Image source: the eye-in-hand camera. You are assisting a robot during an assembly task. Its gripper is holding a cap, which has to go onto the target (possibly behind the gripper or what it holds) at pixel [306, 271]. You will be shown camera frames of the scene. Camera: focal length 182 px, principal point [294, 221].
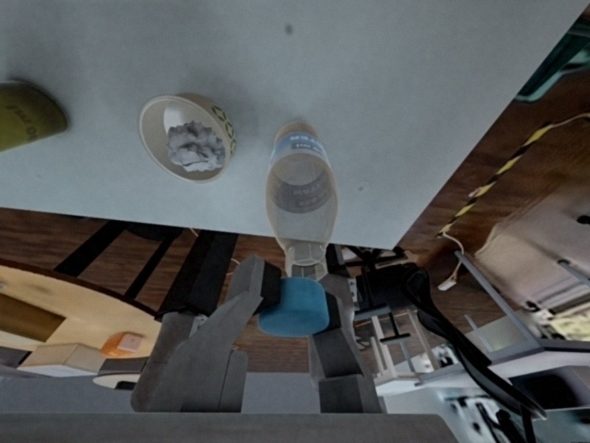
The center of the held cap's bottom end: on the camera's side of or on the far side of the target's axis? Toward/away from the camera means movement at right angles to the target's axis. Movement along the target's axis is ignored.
camera's side
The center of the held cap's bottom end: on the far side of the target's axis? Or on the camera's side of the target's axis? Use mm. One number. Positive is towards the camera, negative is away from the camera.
9
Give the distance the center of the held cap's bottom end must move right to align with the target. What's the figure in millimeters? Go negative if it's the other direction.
8
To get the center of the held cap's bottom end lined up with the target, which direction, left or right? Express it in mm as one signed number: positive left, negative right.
-8
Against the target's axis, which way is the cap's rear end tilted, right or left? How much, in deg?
1° right
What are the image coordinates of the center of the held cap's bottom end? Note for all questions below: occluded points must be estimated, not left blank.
[292, 292]
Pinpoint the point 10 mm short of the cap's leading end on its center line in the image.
[293, 314]
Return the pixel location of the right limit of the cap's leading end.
[324, 291]
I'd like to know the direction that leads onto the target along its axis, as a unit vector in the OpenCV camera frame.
[-0.02, -0.66, 0.75]
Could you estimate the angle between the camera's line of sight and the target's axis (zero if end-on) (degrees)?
57
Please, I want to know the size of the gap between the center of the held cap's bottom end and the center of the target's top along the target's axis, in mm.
17
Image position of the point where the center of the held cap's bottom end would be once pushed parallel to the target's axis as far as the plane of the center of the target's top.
[292, 263]
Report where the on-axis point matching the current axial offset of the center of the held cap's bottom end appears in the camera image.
[308, 300]
